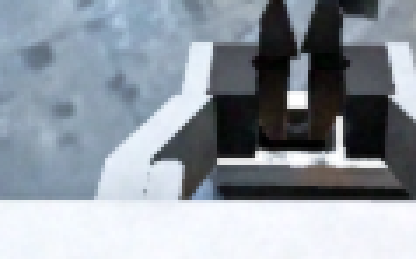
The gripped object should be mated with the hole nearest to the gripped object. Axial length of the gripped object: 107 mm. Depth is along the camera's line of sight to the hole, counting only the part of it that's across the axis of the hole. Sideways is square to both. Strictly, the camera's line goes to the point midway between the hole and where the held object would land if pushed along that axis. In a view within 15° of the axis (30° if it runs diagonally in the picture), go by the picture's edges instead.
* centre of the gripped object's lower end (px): (296, 134)
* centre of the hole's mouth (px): (296, 128)
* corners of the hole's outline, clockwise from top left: (258, 107), (333, 109), (335, 151), (258, 149)
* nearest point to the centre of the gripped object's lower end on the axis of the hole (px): (297, 126)
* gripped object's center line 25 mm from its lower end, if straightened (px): (305, 109)
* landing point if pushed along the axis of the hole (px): (295, 136)
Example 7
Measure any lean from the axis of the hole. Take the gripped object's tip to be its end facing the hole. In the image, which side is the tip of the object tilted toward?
Right
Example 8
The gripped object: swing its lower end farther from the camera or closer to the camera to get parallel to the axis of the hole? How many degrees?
2 deg closer
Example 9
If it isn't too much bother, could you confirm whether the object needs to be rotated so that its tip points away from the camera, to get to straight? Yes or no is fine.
No
